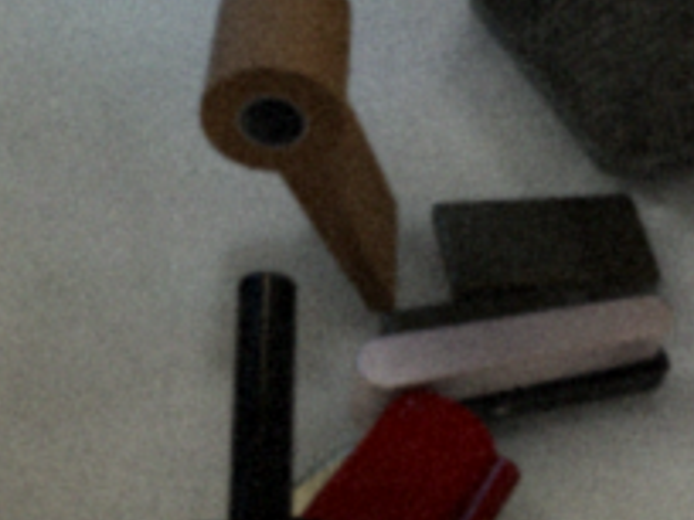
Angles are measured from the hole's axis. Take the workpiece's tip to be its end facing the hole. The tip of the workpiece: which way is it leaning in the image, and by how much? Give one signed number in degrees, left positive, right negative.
4°
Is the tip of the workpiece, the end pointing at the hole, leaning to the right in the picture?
No
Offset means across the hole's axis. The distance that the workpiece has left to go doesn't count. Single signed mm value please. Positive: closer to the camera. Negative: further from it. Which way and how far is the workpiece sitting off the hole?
-6
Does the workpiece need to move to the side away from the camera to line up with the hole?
No
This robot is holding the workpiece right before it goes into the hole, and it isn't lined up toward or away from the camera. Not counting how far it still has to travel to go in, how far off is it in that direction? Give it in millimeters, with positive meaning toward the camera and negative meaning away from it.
-6 mm
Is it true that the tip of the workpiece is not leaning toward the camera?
No
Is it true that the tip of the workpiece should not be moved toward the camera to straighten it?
Yes
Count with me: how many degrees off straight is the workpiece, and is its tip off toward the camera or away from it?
11 degrees, toward the camera.
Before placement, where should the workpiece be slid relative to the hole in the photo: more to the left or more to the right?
It should be slid more to the left.
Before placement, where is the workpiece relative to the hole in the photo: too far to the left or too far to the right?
It's too far to the right.
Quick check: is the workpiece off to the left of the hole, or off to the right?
It's off to the right.
